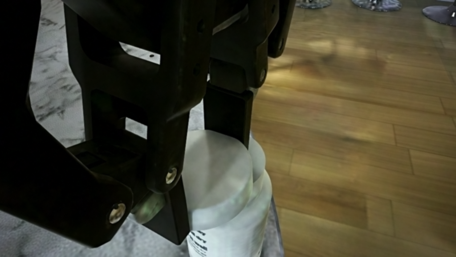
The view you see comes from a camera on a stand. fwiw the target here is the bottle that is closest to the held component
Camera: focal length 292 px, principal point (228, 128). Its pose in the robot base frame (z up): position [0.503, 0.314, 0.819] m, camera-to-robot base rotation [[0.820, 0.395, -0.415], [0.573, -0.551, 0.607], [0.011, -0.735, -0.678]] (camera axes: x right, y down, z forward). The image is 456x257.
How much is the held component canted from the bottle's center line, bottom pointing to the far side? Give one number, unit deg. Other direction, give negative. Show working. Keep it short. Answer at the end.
If it were straight, the held component would be seen about 37° from end-on
It's seen about 40° from end-on
Its top leans 40 - 37 = 3° to the far side, so its bottom points to the near side
So: -3

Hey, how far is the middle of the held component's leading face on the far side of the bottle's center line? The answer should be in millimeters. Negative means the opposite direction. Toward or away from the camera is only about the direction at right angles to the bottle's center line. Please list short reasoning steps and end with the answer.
Bottom at (200, 184), bottle at (225, 157)
Gap along the axis ≈ 2.6 mm
Pushed straight on, it lands at (201, 187)
Its miss has a component of 28.8 px to the near side
Scale that way ≈ 1.64 px/mm
Offset = 28.8 / 1.64 = 17.6 mm
So: -17.6

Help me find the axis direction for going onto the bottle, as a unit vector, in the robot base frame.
[0.00, 0.00, -1.00]

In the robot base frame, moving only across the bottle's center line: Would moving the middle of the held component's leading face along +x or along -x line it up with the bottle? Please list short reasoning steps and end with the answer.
Move right ≈ 12.1 mm, along [0.78, 0.62, 0.00]
Move to the far side ≈ 17.5 mm, along [-0.62, 0.78, 0.00]
x: 12.1 × 0.78 + 17.5 × -0.62 = -1.4 mm
So: -x

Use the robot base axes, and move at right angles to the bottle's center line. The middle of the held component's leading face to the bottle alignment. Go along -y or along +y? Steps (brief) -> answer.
Move right ≈ 12.1 mm, along [0.78, 0.62, 0.00]
Move to the far side ≈ 17.5 mm, along [-0.62, 0.78, 0.00]
y: 12.1 × 0.62 + 17.5 × 0.78 = 21.2 mm
So: +y

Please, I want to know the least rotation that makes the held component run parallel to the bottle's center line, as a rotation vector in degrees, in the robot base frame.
[0, 5, 0]
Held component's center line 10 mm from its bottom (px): (198, 169)
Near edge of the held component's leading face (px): (200, 231)
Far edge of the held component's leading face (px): (201, 148)
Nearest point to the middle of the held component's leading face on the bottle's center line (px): (225, 154)
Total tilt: 5°
